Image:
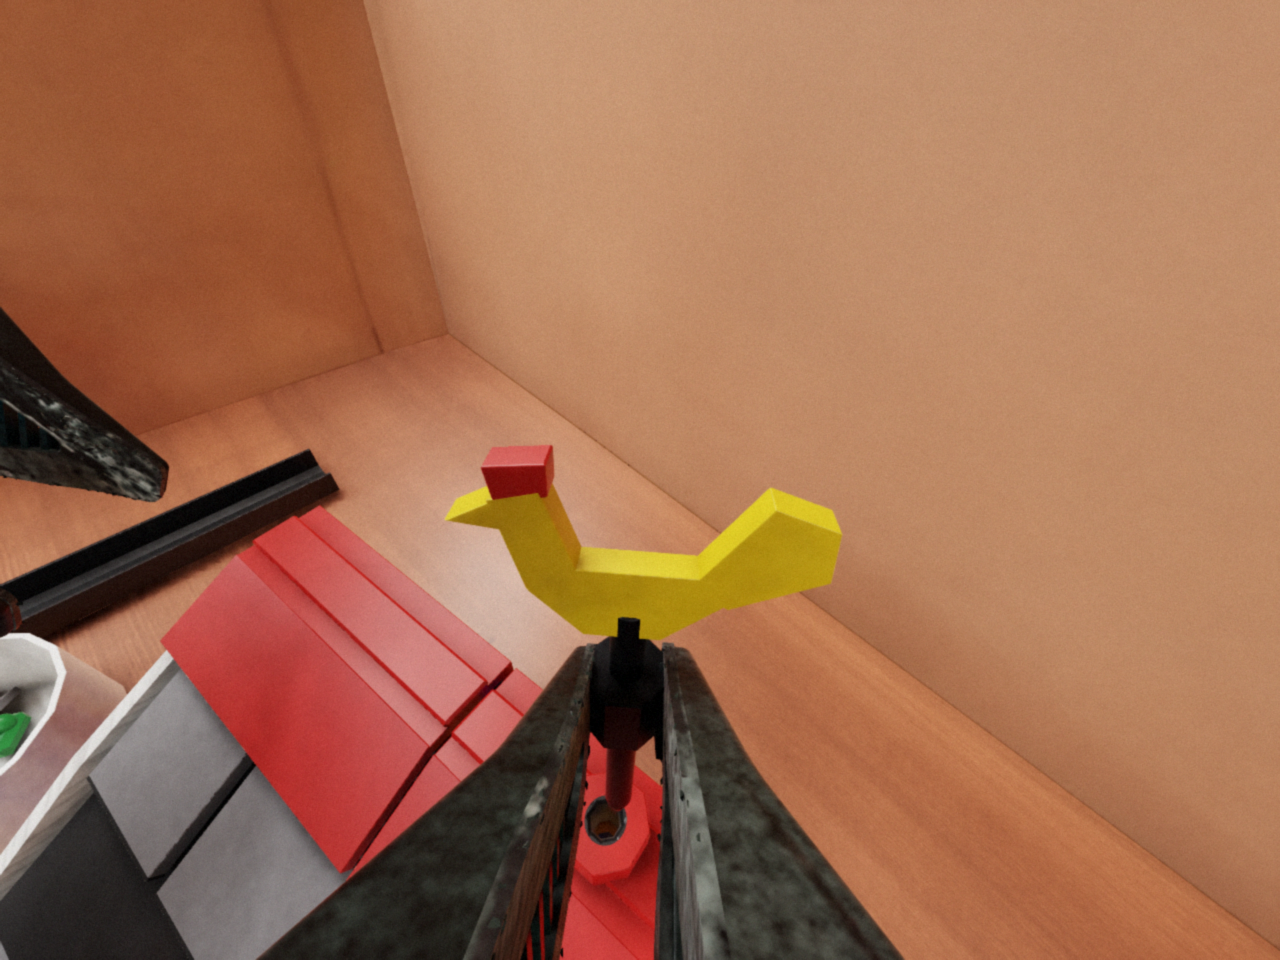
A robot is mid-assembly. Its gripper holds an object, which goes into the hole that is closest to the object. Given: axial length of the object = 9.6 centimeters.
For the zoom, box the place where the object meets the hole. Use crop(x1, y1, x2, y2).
crop(570, 730, 720, 880)
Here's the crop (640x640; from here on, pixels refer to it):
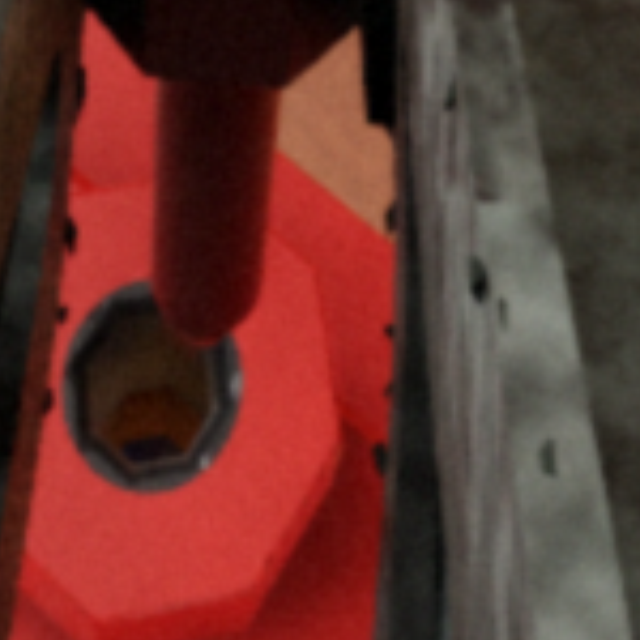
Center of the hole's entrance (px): (151, 383)
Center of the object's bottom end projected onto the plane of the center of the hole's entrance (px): (199, 395)
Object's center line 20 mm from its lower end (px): (215, 145)
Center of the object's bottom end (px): (203, 322)
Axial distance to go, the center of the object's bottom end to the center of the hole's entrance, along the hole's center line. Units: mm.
Can't tell exactly from nearly end-on: about 14 to 31 mm. A look from the side would settle it.
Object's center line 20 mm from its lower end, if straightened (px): (209, 219)
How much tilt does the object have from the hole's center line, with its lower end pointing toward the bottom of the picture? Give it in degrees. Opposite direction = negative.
9.5
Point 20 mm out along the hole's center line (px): (150, 299)
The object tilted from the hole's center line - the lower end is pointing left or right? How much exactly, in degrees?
0.5° left
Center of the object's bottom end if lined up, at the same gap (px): (150, 309)
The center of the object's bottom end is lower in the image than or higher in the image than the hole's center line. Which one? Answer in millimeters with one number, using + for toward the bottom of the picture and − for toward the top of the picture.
1
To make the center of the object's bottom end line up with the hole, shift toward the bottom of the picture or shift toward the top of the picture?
Up
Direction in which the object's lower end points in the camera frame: [-0.05, 0.81, 0.58]
